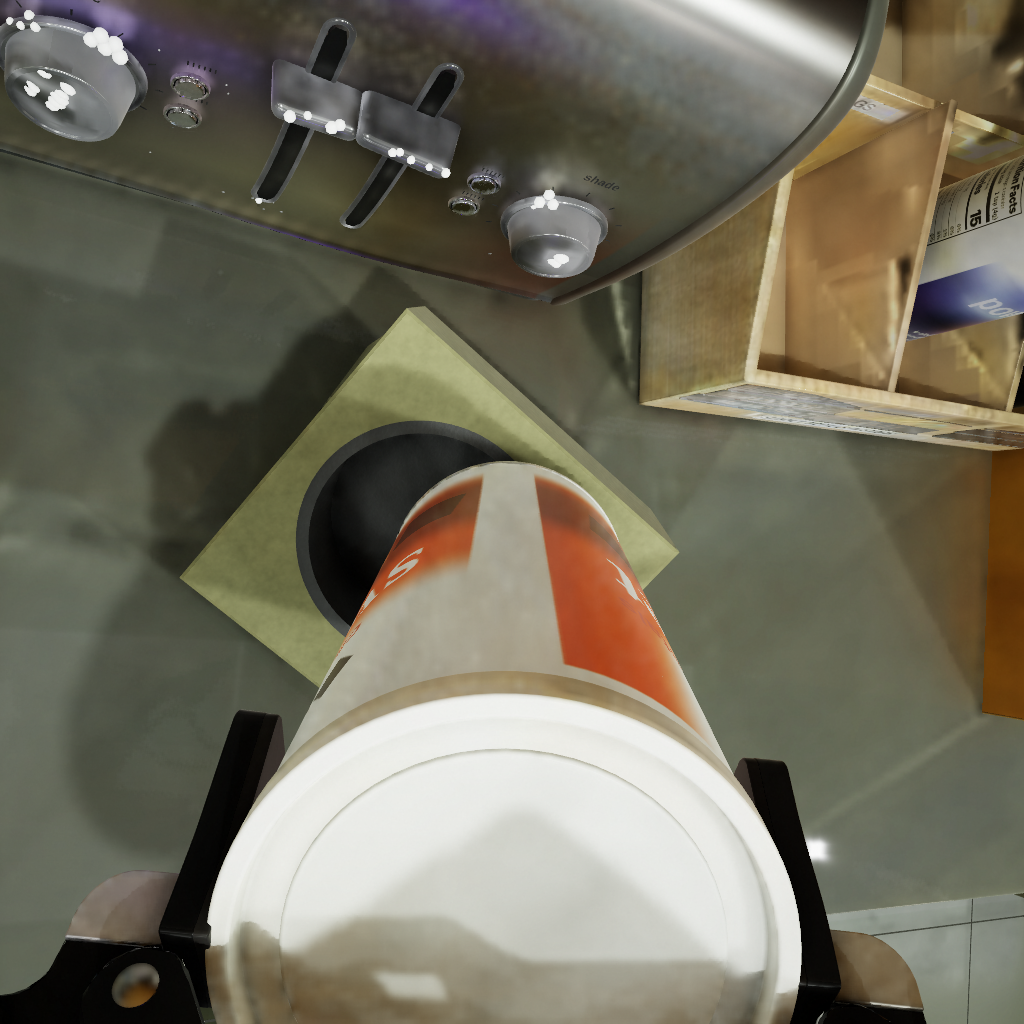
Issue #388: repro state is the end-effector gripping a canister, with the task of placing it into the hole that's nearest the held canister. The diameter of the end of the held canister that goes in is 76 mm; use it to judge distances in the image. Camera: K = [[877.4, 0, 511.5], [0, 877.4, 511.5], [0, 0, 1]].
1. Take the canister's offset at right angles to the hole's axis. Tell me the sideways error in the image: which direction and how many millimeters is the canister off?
Right, 29.4 mm
